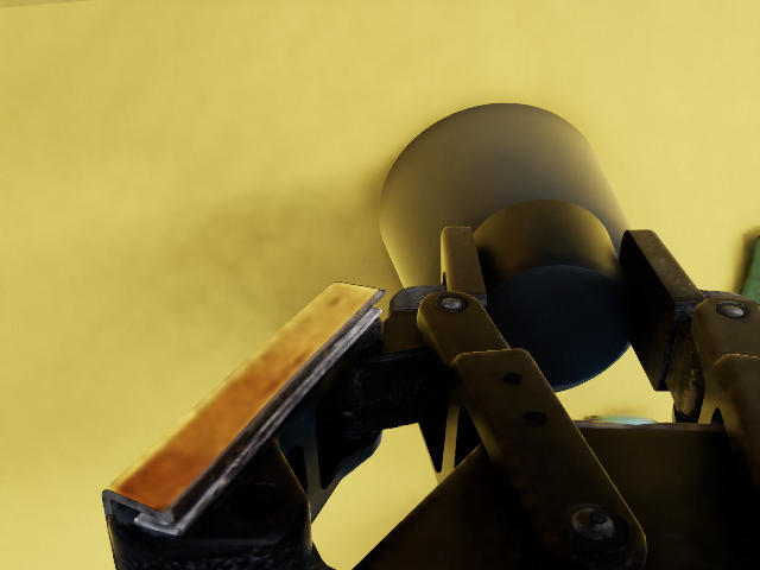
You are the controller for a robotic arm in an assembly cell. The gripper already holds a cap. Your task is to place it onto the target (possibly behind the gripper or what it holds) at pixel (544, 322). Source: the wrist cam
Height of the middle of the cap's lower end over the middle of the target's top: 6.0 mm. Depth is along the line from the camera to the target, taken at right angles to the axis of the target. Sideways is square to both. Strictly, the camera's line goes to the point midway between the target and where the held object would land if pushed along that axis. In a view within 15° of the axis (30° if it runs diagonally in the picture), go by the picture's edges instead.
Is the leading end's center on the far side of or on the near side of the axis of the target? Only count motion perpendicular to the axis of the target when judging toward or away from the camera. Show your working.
Leading end at (536, 263), target at (544, 322)
Gap along the axis ≈ 6.0 mm
Pushed straight on, it lands at (530, 250)
Its miss has a component of 71.8 px to the near side
Scale that way ≈ 2.88 px/mm
Offset = 71.8 / 2.88 = 24.9 mm
Answer: Near side
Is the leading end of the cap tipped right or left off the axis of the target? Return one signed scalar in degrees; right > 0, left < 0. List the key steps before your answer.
Leading end at (536, 263)
20 mm back along its center line: (548, 312)
If it were straight, that would be at (559, 310)
The difference has a component of 11.1 px left
At about 4.42 px/mm, that's 11.1 / 4.42 = 2.5 mm
Its back end leans asin(2.5 / 20) = 7° that way, so its leading end points right
Answer: +7
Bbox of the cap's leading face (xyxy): [462, 199, 611, 319]
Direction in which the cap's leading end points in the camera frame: [0.04, -0.60, 0.80]
